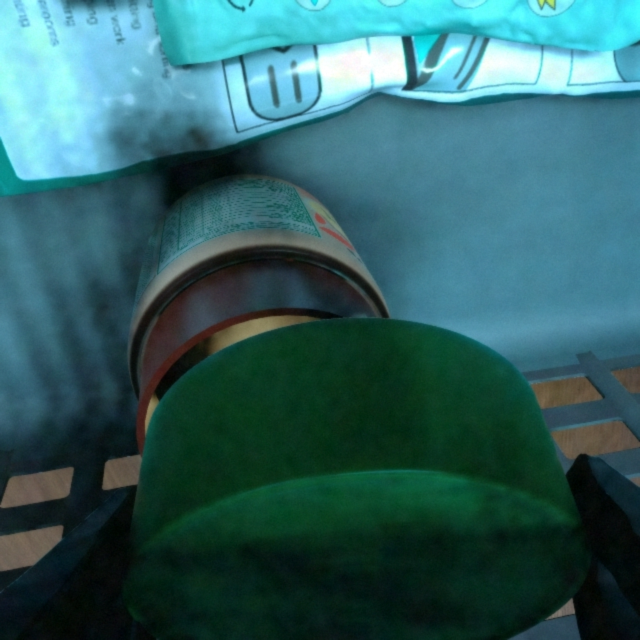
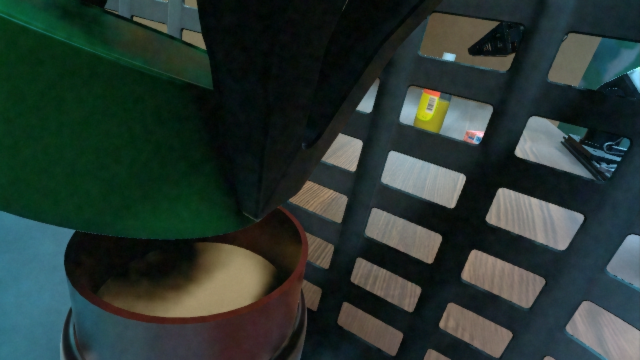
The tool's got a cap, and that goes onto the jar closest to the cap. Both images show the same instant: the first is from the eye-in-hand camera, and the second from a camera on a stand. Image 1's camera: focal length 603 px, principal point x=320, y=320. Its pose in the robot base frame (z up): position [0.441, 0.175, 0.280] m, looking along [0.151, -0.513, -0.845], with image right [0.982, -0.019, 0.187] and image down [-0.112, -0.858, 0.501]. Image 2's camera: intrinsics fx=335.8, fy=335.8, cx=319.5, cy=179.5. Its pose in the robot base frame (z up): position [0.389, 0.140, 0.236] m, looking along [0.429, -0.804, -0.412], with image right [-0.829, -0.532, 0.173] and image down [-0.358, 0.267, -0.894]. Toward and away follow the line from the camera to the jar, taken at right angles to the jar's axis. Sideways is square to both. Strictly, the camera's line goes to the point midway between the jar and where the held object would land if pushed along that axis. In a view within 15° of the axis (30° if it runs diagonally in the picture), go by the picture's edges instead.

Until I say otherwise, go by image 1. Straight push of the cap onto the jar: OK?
No. Swing the cap's back end 10° right and 11° closer to the camera, pivoting on its leading end. Shift the cap 10.6 mm left and 10.5 mm farther from the camera. Then push it straight on.

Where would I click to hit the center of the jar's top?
x=279, y=428

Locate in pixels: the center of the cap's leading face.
x=344, y=458

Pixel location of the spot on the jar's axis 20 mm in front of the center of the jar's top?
x=293, y=497

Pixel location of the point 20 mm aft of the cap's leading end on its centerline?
x=355, y=572

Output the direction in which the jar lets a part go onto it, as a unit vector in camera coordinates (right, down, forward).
[-0.19, -0.50, 0.84]

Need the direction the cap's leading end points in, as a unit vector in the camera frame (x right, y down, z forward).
[-0.05, -0.68, 0.73]

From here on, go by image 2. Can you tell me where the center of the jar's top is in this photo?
x=200, y=234

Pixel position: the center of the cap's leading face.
x=132, y=150

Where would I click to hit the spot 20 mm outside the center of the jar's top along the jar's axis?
x=202, y=167

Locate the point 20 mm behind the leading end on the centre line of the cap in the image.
x=155, y=62

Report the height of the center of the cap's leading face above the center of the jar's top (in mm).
24.1 mm

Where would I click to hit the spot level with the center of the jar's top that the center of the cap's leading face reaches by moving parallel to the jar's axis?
x=137, y=239

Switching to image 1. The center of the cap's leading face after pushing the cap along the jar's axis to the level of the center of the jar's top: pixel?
x=318, y=377
